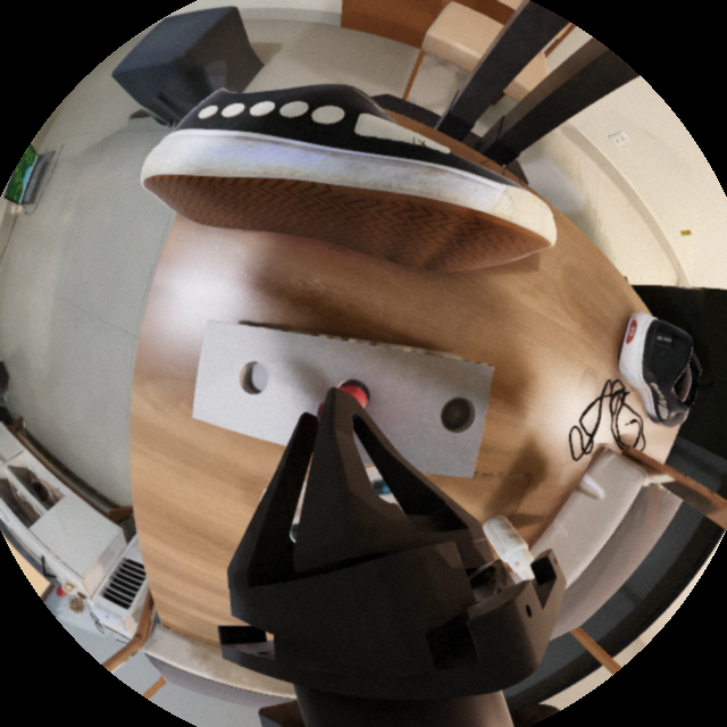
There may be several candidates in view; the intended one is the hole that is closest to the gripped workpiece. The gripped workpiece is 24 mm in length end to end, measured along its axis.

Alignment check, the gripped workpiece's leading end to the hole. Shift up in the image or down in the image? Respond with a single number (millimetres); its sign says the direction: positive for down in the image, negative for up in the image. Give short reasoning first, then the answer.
Leading end at (351, 400), hole at (351, 397)
Gap along the axis ≈ 5.1 mm
Pushed straight in, it lands at (352, 399)
Its miss has a component of 2.5 px down in the image
Scale that way ≈ 1.85 px/mm
Offset = 2.5 / 1.85 = 1.4 mm
=> -1.4
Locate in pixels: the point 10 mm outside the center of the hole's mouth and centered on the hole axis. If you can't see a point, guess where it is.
(348, 398)
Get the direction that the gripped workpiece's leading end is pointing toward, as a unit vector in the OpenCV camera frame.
[0.27, -0.20, 0.94]
